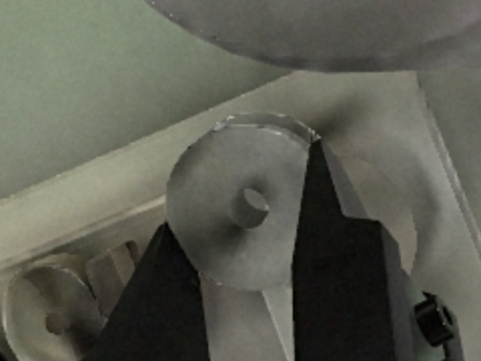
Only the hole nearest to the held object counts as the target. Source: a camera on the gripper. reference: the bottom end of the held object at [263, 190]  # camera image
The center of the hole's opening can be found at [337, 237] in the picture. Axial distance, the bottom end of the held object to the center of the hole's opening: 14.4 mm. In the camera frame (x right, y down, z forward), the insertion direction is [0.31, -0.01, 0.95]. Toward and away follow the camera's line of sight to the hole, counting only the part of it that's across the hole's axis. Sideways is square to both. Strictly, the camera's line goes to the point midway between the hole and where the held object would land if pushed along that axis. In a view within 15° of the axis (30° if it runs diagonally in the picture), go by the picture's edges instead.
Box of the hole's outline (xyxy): [261, 155, 415, 319]
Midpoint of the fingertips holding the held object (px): [248, 189]
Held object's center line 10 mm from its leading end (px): [248, 207]
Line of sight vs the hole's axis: 22°
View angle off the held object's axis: 20°
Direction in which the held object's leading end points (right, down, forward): [0.14, -0.14, 0.98]
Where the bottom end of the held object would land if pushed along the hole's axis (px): [296, 179]
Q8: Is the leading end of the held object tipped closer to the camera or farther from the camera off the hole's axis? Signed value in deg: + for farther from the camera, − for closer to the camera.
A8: 6
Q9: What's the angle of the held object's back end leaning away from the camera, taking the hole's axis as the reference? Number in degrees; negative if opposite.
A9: -6
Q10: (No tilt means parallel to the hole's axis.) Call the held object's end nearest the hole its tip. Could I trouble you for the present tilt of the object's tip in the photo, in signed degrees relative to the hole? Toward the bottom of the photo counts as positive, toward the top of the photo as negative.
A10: -11°
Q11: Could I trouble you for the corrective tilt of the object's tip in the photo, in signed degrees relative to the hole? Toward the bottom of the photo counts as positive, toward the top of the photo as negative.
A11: +11°
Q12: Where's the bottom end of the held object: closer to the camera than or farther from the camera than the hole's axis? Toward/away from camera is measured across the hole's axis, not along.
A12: Farther
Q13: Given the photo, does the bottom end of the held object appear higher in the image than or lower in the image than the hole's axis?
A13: Higher
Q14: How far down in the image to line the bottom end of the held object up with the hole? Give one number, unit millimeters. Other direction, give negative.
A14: 11.6
